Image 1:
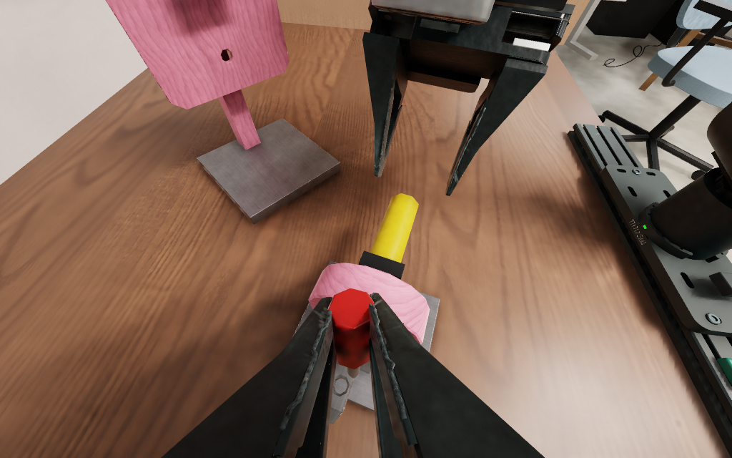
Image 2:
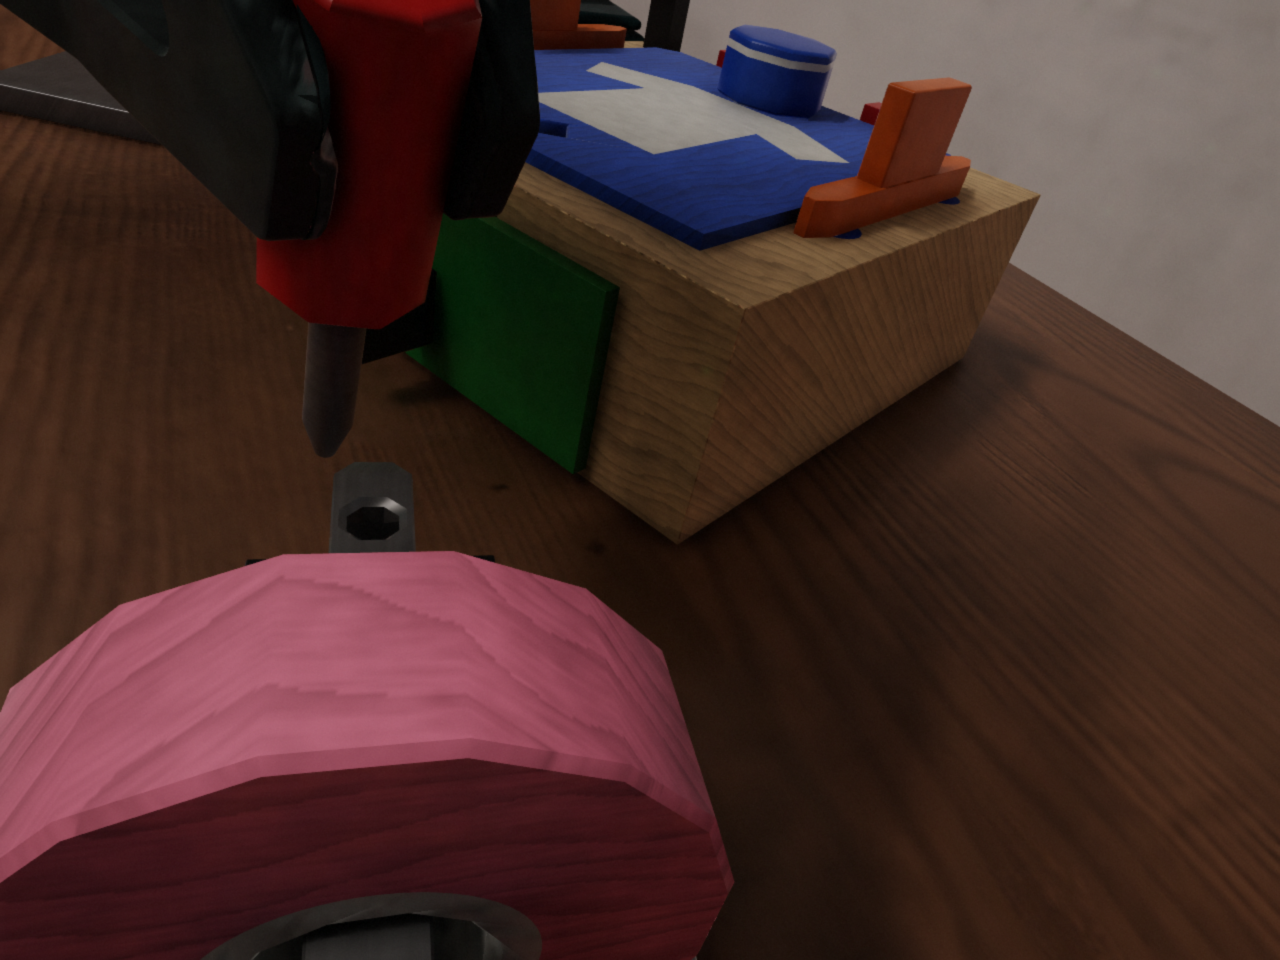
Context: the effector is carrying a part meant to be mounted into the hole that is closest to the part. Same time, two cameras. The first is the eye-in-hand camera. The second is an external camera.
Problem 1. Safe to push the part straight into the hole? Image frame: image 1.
No. Swing the part's rear end 16.0 degrees down in the image, pivoting on its leading end. Shift the part 7.0 mm left and 3.2 mm down in the image. Then push it straight in.

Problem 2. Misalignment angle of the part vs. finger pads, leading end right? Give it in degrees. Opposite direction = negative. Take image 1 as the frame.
-0.4
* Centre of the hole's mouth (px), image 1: (340, 385)
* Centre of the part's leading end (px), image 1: (353, 375)
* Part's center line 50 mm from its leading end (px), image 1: (352, 318)
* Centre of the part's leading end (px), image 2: (324, 450)
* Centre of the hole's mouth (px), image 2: (373, 517)
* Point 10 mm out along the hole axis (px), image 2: (373, 460)
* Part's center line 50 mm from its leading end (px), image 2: (366, 50)
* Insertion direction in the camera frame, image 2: [-0.19, 0.78, 0.59]
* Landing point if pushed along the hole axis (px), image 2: (328, 545)
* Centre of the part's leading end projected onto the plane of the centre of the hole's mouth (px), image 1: (353, 378)
